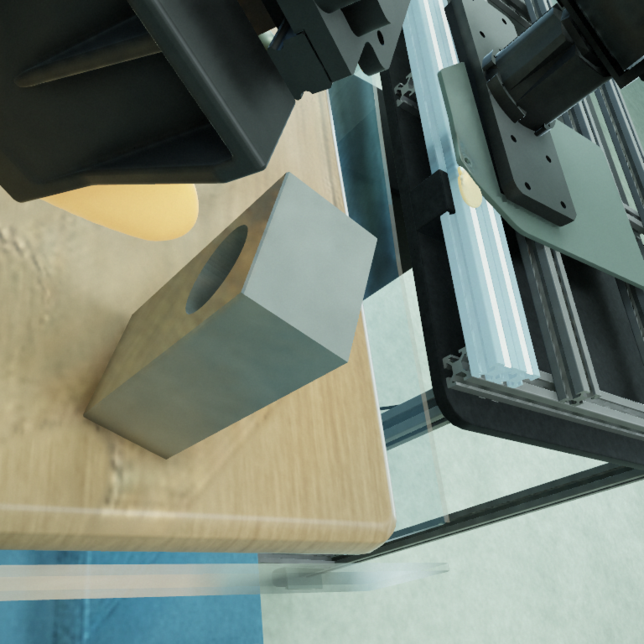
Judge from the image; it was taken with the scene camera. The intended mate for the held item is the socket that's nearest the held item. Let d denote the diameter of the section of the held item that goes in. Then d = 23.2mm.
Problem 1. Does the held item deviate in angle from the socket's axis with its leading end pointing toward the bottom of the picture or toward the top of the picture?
Down

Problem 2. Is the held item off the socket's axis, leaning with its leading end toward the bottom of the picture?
Yes

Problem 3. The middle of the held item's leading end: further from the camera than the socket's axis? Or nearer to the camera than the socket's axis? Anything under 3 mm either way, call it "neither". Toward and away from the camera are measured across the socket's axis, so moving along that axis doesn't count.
neither

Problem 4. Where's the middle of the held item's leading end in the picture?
(191, 227)

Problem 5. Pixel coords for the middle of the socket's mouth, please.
(216, 269)

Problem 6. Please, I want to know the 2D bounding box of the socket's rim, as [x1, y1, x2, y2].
[185, 224, 247, 314]

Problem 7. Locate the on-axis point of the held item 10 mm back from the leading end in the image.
(160, 203)

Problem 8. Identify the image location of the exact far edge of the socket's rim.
(206, 262)

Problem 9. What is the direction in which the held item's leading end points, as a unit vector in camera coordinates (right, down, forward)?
[0.73, 0.56, 0.39]

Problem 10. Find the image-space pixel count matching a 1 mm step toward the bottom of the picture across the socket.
3.7

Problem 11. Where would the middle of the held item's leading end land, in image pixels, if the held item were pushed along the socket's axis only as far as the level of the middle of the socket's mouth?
(228, 252)

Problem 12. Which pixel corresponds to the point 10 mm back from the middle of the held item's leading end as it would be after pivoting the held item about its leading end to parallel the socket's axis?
(159, 205)
